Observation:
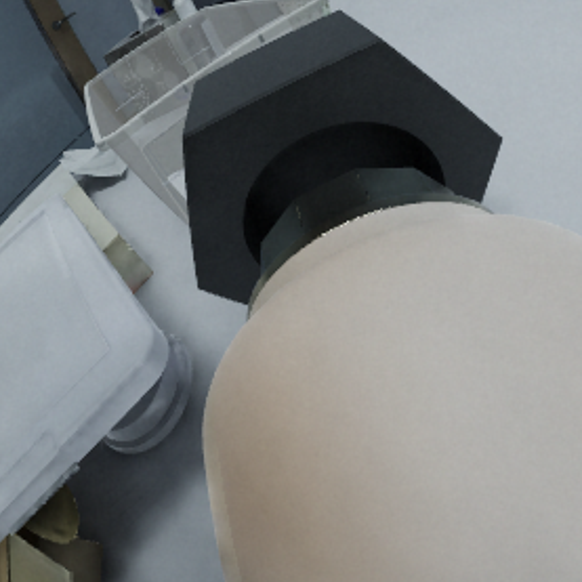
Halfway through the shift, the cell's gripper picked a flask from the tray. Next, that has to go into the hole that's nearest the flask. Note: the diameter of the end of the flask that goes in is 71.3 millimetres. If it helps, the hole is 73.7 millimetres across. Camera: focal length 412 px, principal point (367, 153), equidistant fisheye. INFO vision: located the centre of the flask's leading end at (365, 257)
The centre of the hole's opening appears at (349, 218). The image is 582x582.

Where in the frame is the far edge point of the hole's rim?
(376, 280)
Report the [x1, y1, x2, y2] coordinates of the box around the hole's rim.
[242, 121, 445, 290]
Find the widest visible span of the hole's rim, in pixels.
209 px
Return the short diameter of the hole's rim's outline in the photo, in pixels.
160 px
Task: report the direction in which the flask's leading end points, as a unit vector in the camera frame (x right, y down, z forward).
[-0.30, -0.48, 0.82]
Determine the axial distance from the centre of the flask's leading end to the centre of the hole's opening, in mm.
31 mm
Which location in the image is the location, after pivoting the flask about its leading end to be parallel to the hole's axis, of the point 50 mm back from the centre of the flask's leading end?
(440, 419)
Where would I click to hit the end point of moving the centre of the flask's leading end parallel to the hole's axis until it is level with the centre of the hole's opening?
(338, 194)
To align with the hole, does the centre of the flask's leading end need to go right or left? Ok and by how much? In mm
0 mm
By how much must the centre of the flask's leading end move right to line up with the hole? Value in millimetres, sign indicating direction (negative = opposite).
0
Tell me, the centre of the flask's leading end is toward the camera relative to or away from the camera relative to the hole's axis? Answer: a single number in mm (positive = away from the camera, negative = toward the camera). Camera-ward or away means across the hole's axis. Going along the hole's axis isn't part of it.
-12
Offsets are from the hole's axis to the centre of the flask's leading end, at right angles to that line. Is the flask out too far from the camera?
No
